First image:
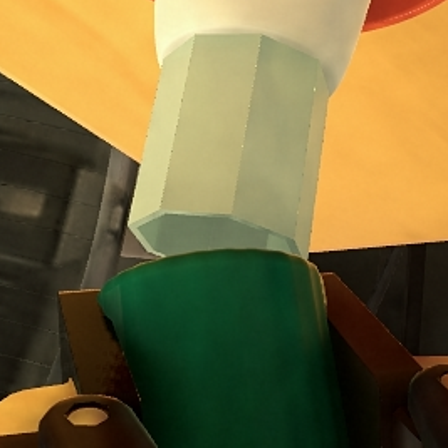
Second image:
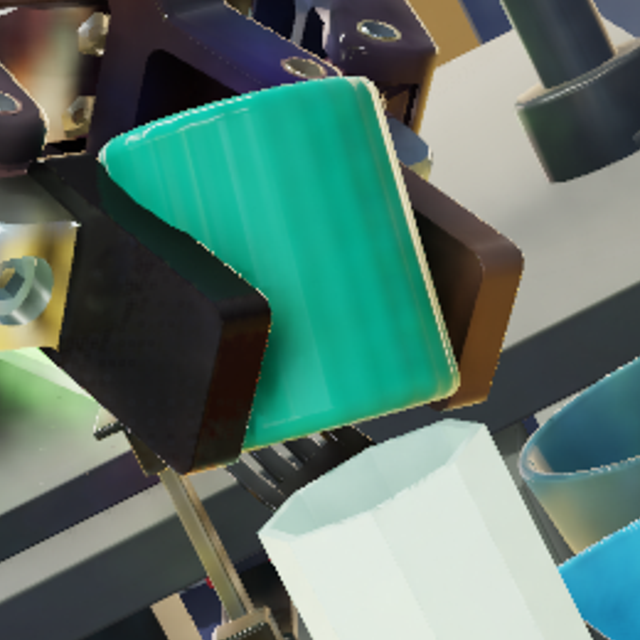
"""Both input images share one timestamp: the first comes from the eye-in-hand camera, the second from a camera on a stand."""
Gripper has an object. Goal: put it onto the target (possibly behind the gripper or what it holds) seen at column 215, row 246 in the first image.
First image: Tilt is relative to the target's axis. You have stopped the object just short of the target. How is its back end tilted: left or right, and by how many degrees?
Right, 16.7°
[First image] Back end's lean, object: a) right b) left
a
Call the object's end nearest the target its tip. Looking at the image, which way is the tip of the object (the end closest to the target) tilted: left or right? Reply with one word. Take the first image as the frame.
left
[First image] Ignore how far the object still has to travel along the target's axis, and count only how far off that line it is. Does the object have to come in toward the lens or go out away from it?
out
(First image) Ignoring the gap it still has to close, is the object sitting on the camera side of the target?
Yes
